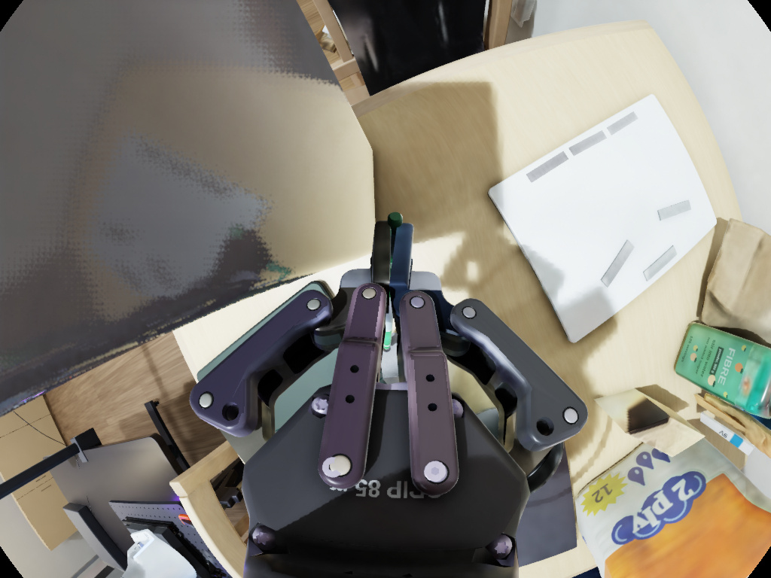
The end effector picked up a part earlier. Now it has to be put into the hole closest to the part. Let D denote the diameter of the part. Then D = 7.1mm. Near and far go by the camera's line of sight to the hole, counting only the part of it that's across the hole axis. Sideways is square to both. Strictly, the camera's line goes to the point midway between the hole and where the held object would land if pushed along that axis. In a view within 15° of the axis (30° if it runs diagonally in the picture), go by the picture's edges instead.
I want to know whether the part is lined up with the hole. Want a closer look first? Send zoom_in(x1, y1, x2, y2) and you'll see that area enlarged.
zoom_in(340, 300, 440, 400)
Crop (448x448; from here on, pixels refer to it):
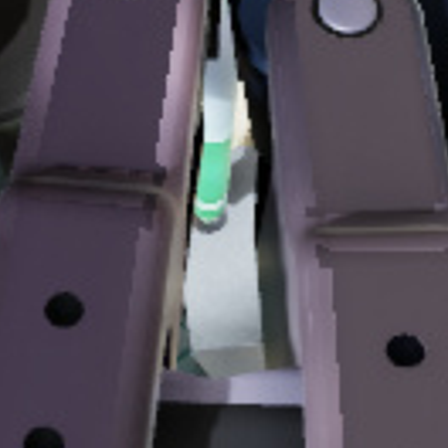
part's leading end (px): [207, 219]
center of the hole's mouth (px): [208, 214]
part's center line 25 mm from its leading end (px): [210, 181]
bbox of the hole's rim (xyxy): [189, 195, 228, 233]
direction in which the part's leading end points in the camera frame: [-0.02, 0.47, 0.88]
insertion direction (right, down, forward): [0.12, 0.43, 0.89]
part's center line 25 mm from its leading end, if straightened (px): [192, 186]
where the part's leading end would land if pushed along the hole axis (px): [209, 223]

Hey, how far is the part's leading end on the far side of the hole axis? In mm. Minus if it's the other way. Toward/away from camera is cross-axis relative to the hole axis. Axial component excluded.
-2

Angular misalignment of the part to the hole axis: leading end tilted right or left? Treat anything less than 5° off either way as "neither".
left
